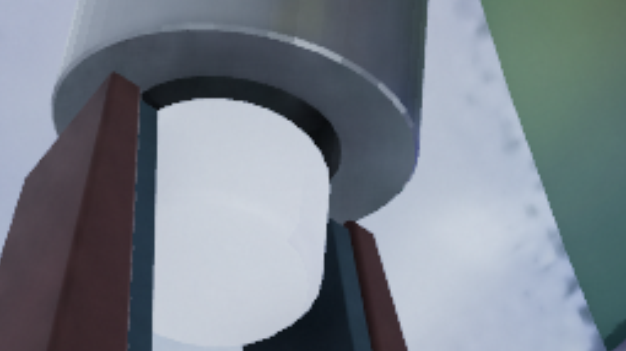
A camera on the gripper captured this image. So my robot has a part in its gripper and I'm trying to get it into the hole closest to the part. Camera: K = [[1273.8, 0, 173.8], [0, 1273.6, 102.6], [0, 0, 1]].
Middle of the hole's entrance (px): [230, 144]
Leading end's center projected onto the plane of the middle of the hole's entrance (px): [230, 131]
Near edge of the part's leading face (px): [235, 99]
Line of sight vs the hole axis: 57°
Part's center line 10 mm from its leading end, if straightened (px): [211, 246]
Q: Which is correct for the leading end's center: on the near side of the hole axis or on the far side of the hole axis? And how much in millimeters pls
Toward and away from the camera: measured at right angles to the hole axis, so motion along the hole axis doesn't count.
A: 3.0 mm to the near side
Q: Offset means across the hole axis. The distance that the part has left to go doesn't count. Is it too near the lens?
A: Yes
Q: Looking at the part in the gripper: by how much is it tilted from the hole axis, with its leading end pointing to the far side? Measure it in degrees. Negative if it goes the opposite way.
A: 15
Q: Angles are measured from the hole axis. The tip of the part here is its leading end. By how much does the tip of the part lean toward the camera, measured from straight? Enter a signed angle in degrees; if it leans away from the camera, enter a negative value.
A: -15°
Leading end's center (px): [222, 180]
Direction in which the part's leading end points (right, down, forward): [0.14, -0.64, 0.75]
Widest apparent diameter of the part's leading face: 212 px
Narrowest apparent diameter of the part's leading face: 153 px
